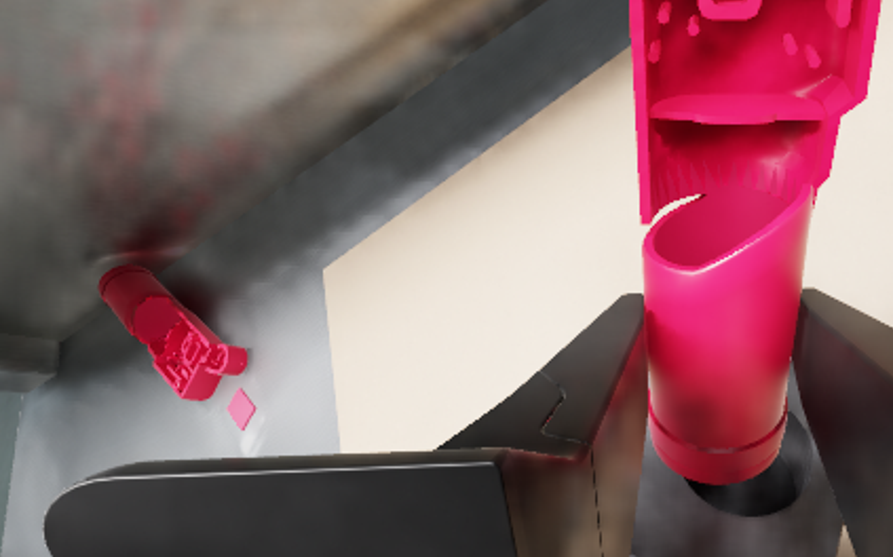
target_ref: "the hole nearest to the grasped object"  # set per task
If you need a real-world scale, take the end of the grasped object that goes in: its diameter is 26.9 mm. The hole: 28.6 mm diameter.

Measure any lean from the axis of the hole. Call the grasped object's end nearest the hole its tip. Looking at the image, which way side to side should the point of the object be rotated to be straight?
Left
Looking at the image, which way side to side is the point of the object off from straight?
Right
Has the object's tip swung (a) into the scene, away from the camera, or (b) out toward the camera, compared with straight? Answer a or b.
b
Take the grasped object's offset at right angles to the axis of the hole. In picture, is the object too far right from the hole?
No
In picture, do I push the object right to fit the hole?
Yes
